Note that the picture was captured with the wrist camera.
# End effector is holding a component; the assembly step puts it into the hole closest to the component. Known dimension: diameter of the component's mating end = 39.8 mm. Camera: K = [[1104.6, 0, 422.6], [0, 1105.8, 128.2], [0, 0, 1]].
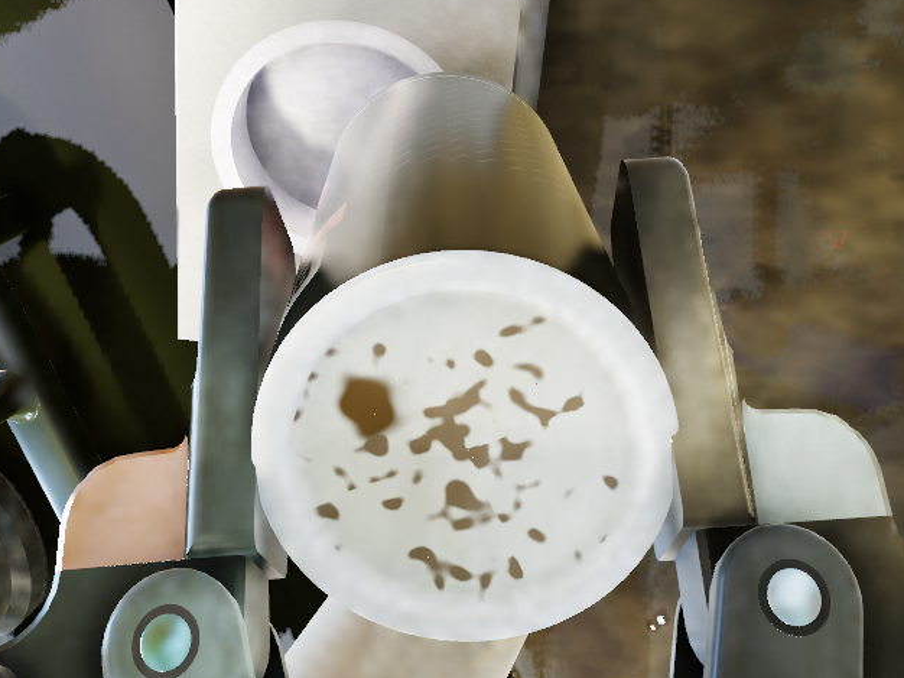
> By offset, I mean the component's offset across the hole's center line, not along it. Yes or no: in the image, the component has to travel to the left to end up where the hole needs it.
Yes
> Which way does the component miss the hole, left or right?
right
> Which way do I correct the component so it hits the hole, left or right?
left
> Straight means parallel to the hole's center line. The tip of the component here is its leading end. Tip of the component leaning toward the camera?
No
